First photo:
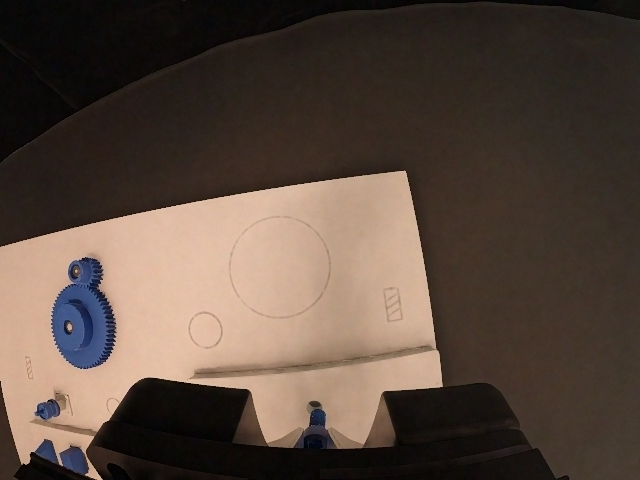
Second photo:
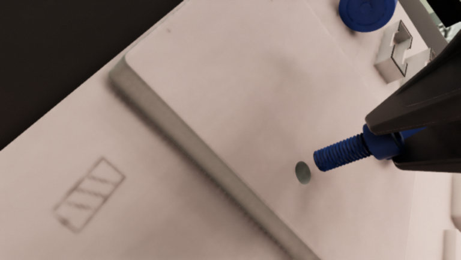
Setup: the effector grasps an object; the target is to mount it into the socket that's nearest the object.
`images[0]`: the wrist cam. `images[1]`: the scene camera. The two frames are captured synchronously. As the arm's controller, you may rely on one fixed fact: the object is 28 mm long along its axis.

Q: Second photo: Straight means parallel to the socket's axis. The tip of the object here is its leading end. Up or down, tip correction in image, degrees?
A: Up 5°
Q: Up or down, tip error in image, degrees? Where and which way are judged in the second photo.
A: Down 5°
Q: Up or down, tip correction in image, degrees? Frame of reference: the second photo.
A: Up 5°
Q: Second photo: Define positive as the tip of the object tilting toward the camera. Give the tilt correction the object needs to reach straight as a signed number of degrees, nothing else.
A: -9
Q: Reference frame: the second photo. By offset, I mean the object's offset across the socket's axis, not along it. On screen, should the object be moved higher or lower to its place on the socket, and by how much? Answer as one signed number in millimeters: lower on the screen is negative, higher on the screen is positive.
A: -2.6 mm
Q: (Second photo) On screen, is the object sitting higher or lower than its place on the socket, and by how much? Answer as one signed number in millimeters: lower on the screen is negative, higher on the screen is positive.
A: +2.6 mm
